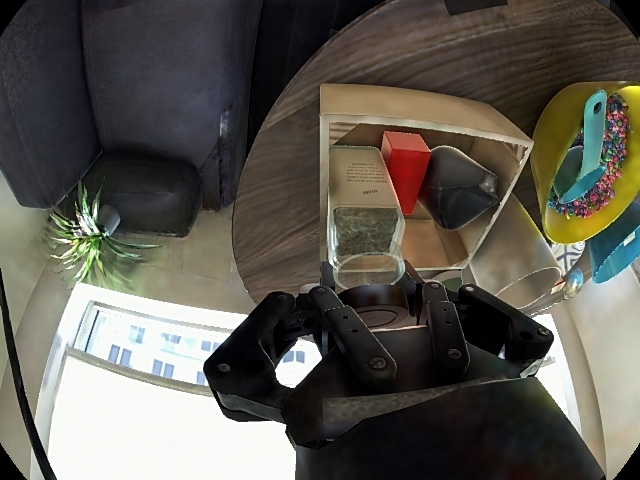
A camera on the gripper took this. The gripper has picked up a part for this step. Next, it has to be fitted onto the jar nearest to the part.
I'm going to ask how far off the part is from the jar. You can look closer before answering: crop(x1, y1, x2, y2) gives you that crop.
crop(290, 250, 420, 380)
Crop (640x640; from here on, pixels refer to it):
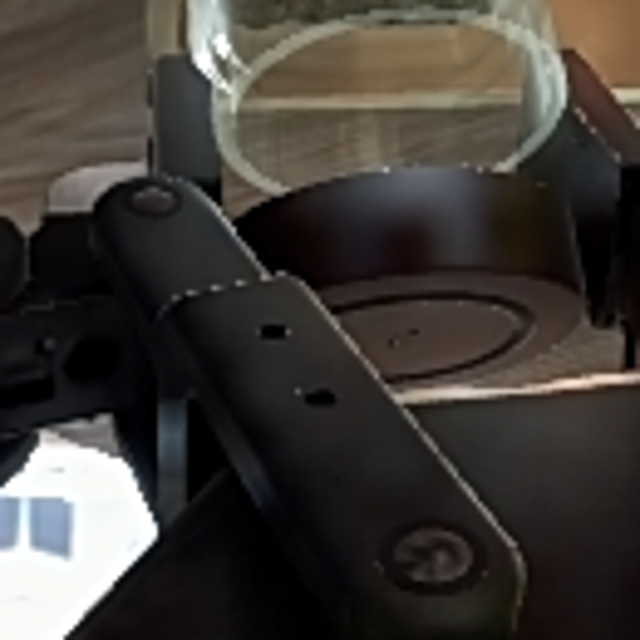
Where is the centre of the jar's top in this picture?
[392, 119]
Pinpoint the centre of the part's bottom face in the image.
[392, 247]
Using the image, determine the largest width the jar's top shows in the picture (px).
354 px
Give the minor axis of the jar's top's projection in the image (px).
196 px
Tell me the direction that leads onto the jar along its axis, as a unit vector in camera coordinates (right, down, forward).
[-0.01, -0.75, 0.66]
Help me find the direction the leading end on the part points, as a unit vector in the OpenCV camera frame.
[-0.01, -0.80, 0.60]
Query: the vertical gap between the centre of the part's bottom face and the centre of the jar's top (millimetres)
3.1 mm
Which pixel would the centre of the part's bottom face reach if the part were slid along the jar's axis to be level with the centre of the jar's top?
[389, 225]
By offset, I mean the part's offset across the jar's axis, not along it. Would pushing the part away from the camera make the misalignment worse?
Yes
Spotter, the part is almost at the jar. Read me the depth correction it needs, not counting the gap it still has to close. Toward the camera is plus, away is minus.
+23.6 mm
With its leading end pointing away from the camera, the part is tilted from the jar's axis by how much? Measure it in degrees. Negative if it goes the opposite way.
-4
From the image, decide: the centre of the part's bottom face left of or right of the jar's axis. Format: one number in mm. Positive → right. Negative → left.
-2.0
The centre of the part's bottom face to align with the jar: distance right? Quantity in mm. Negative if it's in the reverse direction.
2.0
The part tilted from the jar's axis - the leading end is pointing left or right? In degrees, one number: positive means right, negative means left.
1
